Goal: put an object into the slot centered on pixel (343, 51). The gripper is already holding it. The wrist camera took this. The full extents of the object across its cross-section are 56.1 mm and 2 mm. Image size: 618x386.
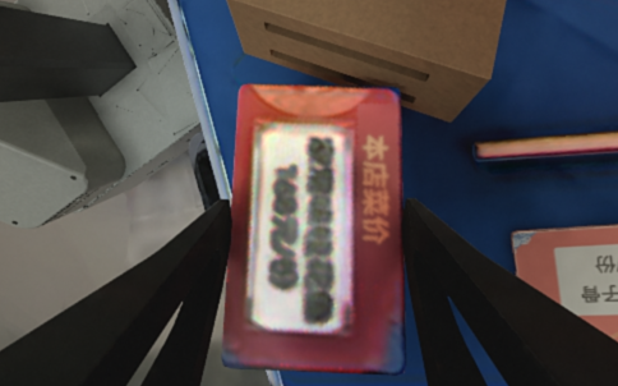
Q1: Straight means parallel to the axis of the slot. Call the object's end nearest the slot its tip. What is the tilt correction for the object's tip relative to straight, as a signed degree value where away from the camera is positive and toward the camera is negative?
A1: +13°

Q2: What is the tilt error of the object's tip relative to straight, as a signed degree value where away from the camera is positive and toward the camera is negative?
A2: -13°

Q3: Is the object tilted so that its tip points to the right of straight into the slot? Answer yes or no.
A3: no

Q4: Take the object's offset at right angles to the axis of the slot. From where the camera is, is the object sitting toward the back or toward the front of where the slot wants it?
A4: back

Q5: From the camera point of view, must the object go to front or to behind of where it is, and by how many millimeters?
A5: To front, 8 mm

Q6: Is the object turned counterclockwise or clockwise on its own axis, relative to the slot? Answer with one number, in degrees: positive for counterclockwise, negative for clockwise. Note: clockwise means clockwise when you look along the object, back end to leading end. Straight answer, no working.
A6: -2

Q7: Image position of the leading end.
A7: [319, 85]

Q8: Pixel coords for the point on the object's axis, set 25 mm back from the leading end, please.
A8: [317, 158]

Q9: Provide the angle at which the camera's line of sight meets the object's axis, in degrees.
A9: 77

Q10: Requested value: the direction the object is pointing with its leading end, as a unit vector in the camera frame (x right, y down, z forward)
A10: [0.02, -0.98, 0.18]

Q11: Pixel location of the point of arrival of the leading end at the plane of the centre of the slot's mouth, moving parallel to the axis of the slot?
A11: [331, 58]
